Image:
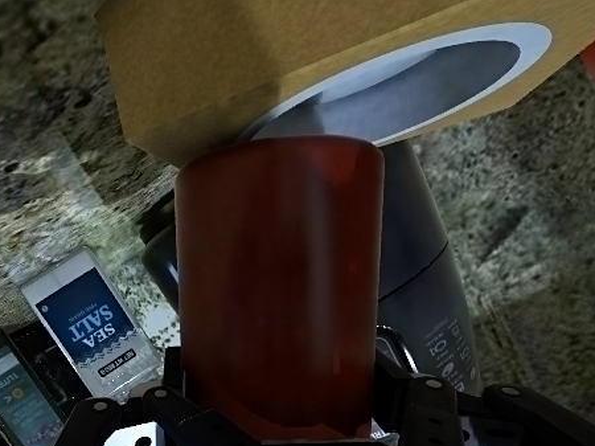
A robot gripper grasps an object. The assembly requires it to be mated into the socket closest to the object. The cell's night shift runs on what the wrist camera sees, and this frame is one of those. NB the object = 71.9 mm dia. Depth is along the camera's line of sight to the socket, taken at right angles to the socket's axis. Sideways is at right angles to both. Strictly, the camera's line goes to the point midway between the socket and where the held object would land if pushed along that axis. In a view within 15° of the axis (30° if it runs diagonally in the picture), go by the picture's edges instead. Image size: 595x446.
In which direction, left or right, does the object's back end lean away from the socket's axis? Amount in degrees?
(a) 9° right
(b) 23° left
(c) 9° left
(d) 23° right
c
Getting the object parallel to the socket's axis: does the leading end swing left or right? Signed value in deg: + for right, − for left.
-9
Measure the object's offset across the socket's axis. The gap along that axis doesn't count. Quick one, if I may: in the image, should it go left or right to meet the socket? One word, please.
right
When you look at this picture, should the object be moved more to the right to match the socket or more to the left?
right
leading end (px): x=272, y=165
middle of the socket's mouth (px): x=362, y=119
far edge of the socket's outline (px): x=355, y=147
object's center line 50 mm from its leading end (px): x=272, y=303
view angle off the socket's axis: 75°
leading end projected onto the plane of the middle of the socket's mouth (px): x=269, y=149
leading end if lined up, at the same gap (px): x=364, y=137
